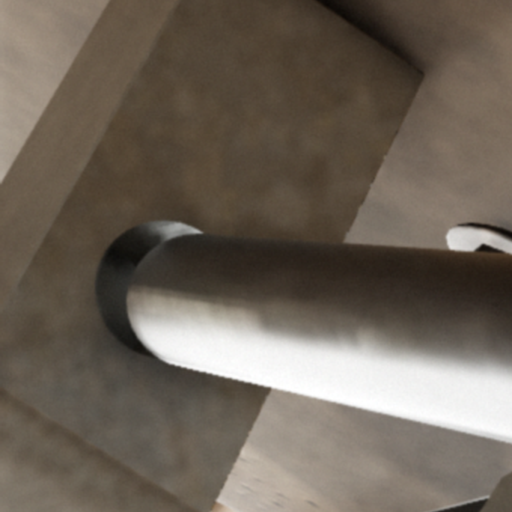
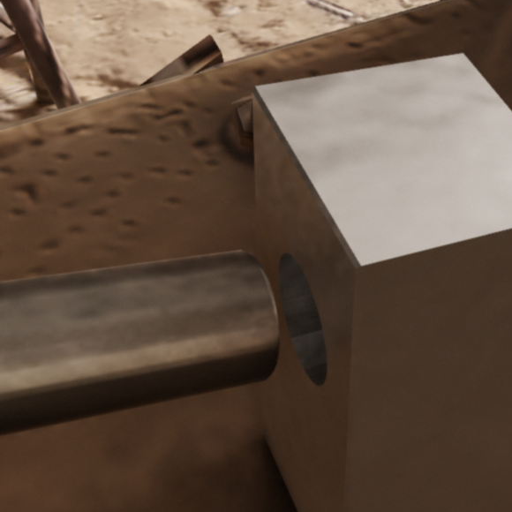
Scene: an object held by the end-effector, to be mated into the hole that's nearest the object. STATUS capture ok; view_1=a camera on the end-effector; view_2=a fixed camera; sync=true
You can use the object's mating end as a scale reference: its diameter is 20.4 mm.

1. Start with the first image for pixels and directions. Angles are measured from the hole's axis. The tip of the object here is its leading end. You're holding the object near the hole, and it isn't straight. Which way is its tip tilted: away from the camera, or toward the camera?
away
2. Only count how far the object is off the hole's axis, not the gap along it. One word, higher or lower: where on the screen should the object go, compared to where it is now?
higher
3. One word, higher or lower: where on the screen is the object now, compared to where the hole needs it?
lower
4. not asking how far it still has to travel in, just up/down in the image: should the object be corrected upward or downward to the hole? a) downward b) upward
b
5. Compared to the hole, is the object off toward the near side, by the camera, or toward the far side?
Toward the far side, 1 mm.
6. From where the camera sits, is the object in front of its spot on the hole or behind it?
behind
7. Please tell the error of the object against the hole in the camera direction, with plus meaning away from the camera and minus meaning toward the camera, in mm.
+1 mm
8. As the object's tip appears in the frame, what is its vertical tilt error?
Tip tilted up
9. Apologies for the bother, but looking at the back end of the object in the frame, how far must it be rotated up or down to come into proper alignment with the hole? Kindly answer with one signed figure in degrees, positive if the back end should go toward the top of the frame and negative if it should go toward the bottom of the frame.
+6°
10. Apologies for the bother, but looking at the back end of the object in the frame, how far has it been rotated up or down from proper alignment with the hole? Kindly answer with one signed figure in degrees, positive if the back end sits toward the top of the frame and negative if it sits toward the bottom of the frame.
-6°
